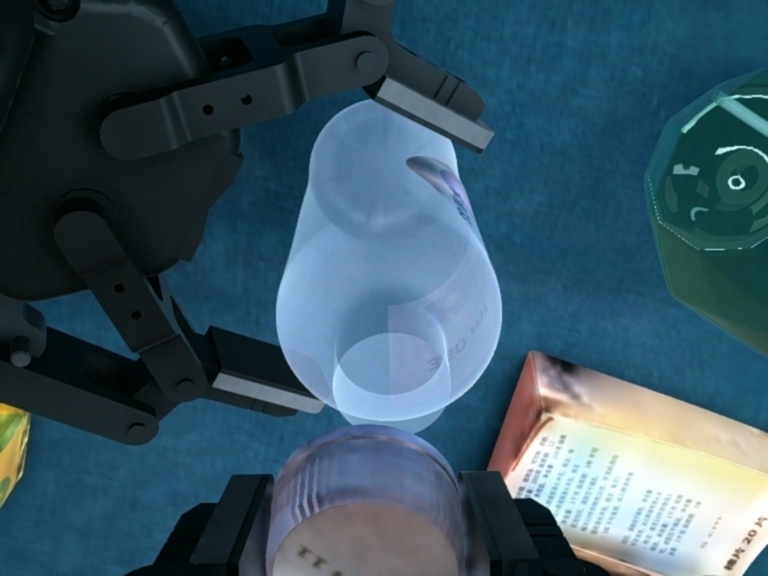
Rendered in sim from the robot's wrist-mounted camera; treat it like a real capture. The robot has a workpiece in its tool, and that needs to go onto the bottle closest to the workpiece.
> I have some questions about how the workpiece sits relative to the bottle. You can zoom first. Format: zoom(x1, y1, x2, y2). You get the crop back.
zoom(210, 176, 610, 576)
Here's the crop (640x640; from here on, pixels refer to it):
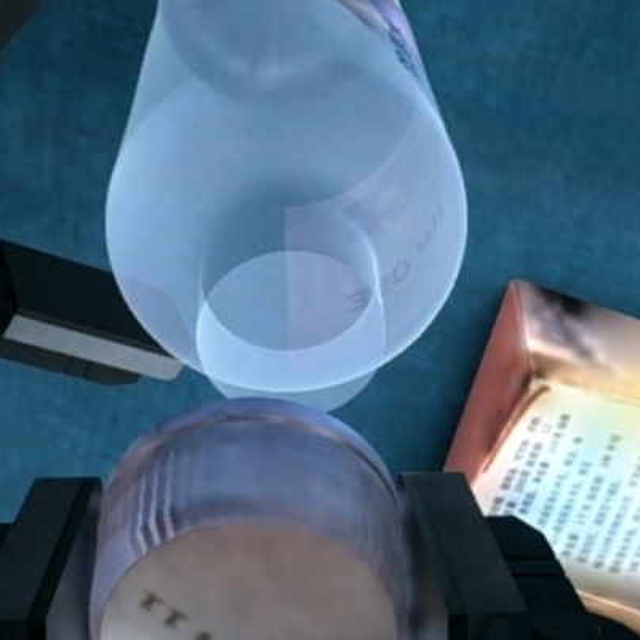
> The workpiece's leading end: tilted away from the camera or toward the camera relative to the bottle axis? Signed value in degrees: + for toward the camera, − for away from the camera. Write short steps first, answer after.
Leading end at (249, 520)
10 mm back along its center line: (250, 583)
If it were straight, that would be at (250, 578)
The difference has a component of 5.4 px away from the camera
At about 7.94 px/mm, that's 5.4 / 7.94 = 0.7 mm
Its tail end leans asin(0.7 / 10) = 4° that way, so its leading end points toward the camera
Answer: 4
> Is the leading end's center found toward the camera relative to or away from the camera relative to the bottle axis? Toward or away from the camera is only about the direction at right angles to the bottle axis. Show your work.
Leading end at (249, 520), bottle at (291, 336)
Gap along the axis ≈ 33.6 mm
Pushed straight on, it lands at (248, 369)
Its miss has a component of 30.7 px away from the camera
Scale that way ≈ 6.66 px/mm
Offset = 30.7 / 6.66 = 4.6 mm
Answer: Away
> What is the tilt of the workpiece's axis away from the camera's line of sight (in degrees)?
40°
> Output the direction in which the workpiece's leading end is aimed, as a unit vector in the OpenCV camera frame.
[-0.02, -0.43, 0.90]
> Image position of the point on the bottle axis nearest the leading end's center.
(301, 483)
